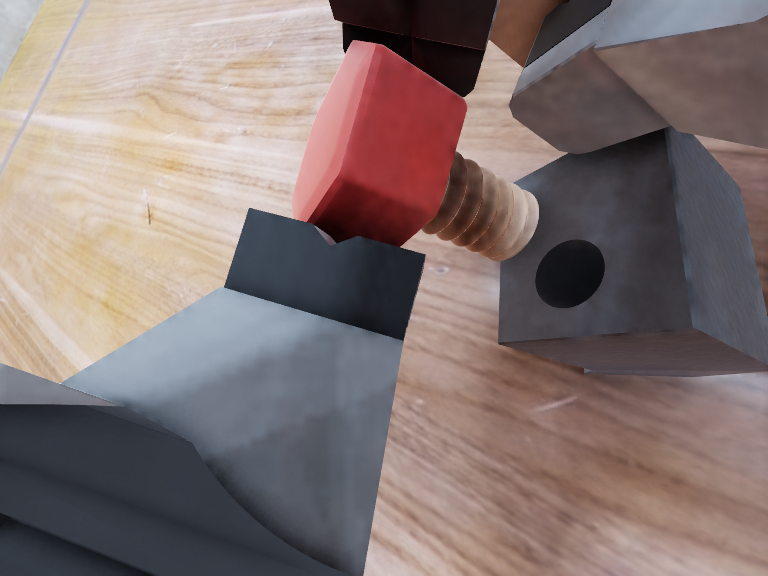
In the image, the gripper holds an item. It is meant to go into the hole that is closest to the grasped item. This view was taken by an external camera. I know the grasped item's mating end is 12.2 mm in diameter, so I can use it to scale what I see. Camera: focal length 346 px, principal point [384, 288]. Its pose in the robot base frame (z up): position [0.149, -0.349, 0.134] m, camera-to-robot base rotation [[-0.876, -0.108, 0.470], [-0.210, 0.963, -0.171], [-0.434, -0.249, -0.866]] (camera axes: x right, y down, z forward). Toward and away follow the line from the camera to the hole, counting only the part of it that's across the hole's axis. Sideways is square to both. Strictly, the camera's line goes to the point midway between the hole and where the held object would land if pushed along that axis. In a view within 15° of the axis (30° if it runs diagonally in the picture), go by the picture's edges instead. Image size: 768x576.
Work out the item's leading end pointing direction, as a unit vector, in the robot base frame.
[-0.56, -0.02, -0.83]
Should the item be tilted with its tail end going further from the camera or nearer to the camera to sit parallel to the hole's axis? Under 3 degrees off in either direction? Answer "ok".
ok
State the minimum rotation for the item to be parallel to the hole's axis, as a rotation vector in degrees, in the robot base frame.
[1, -1, -1]
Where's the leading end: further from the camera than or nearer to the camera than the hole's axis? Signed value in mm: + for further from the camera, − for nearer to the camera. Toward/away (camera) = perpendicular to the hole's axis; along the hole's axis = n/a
2.8
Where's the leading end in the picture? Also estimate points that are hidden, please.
[510, 227]
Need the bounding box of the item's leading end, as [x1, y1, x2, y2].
[483, 192, 543, 262]
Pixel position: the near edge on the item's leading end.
[536, 239]
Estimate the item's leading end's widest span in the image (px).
77
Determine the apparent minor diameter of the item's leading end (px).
51
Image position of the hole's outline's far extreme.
[541, 260]
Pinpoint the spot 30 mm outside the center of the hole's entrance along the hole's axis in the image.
[441, 212]
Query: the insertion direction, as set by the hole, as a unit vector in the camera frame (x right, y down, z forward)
[0.84, 0.27, 0.47]
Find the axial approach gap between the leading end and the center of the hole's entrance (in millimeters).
14.8
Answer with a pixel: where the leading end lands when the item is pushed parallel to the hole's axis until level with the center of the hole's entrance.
[563, 255]
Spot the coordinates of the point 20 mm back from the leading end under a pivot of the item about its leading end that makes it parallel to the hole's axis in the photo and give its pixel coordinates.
[415, 177]
